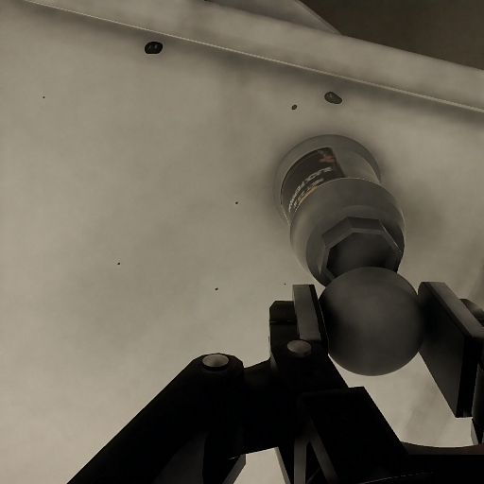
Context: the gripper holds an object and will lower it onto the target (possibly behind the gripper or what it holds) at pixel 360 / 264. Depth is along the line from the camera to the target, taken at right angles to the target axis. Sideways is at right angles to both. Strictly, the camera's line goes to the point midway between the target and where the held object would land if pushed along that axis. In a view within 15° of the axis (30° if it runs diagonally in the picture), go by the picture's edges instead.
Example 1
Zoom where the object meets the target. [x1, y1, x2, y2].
[264, 150, 484, 370]
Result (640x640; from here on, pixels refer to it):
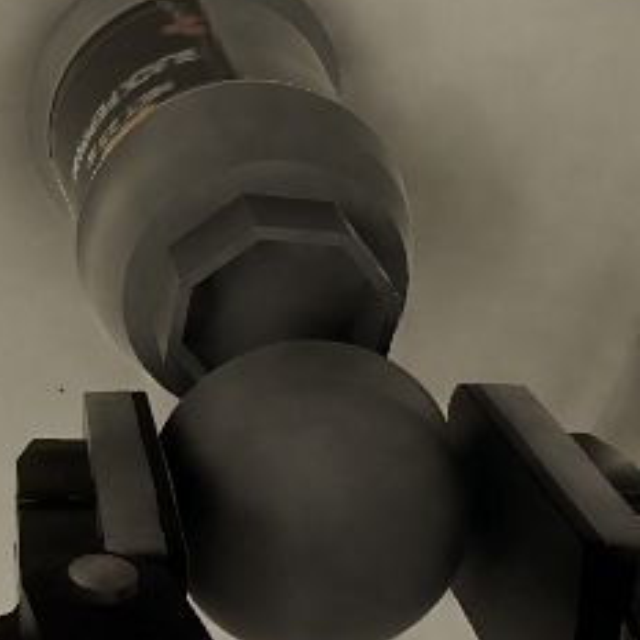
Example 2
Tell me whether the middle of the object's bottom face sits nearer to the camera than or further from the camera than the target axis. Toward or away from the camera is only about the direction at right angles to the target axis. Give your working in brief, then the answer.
Leading end at [301, 484], target at [282, 331]
Gap along the axis ≈ 10.5 mm
Pushed straight on, it lands at [279, 429]
Its miss has a component of 90.0 px further from the camera
Scale that way ≈ 8.14 px/mm
Offset = 90.0 / 8.14 = 11.1 mm
So: Further
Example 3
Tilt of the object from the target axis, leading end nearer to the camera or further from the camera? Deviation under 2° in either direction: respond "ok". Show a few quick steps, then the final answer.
If it were straight, the object would be seen about 36° from end-on
It's seen about 28° from end-on
Its rear end leans 36 - 28 = 8° nearer to the camera, so its leading end points further from the camera
So: Further
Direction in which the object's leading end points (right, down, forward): [0.02, -0.32, 0.95]
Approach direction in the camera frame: [-0.02, -0.43, 0.90]
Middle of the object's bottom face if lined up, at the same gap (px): [304, 382]
